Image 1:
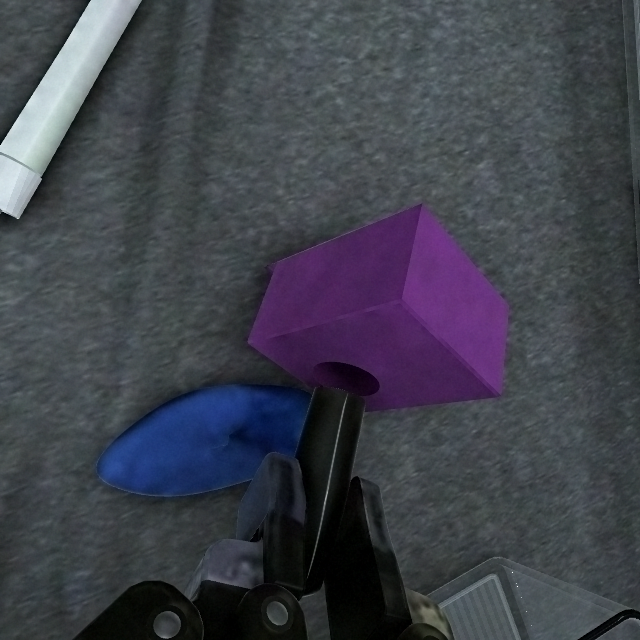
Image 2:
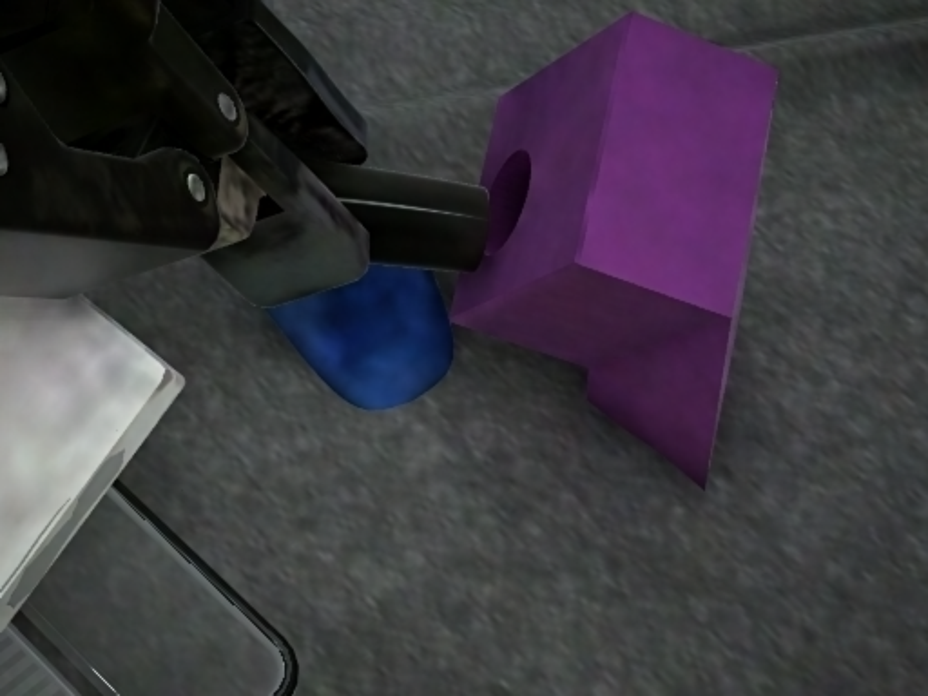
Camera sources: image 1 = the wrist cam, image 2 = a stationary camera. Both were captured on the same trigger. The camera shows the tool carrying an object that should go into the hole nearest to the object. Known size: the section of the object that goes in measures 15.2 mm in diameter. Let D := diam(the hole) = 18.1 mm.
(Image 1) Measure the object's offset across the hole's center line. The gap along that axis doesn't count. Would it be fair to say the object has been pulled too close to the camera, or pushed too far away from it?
pushed
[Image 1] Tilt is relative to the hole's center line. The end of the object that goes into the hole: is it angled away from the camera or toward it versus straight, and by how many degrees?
Toward the camera, 13°
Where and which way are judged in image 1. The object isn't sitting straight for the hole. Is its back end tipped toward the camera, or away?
Away
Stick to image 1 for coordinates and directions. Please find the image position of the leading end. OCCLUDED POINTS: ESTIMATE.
[340, 394]
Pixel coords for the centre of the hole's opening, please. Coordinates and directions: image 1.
[345, 379]
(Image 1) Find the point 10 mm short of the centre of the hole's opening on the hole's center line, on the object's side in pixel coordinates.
[336, 414]
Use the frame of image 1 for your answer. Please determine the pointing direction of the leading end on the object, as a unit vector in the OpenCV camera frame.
[0.25, -0.91, 0.31]
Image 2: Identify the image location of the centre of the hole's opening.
[504, 202]
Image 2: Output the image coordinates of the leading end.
[479, 230]
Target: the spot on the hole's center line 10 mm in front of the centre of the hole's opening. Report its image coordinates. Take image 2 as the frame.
[449, 182]
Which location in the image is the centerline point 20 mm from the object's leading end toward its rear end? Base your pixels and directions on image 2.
[359, 214]
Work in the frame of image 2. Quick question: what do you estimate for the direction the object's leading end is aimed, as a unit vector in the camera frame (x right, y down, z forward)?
[0.97, 0.12, 0.23]
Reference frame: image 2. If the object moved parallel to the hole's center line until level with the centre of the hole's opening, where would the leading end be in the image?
[487, 233]
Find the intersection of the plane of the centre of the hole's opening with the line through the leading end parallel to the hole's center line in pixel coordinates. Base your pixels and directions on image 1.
[341, 389]
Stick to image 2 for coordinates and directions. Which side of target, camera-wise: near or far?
Far.
